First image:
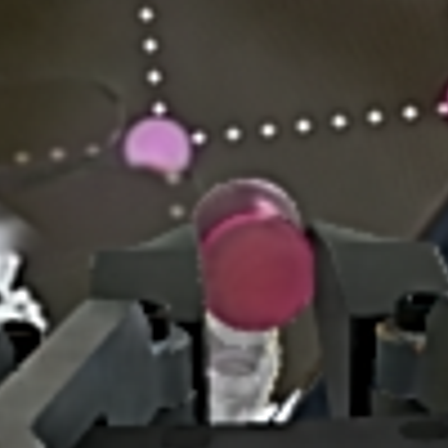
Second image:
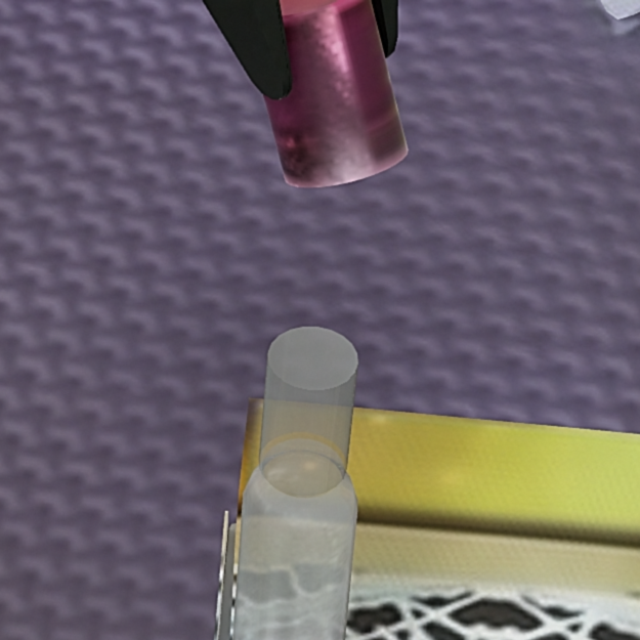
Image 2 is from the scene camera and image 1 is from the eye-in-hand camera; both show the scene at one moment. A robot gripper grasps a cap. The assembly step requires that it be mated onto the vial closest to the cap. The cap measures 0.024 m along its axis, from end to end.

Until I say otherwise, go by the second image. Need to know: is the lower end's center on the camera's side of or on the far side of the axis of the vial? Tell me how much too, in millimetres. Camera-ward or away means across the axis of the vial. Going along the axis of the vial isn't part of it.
Far side, 0.4 mm
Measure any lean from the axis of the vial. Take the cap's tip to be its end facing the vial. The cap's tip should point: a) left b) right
a
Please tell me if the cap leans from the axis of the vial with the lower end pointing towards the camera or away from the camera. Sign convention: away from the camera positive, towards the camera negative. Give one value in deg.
-26
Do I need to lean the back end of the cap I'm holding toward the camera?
Yes.
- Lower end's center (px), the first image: (245, 235)
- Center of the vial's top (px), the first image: (243, 311)
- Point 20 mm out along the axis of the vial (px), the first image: (251, 274)
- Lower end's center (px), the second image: (346, 165)
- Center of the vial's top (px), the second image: (313, 358)
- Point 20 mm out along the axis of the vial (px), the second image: (323, 252)
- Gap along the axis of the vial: 35.9 mm
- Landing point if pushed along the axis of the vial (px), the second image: (327, 357)
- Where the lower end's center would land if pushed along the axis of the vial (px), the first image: (232, 306)
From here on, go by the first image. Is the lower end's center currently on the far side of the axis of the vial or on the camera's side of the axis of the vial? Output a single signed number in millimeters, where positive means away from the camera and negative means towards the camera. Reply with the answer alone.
0.5
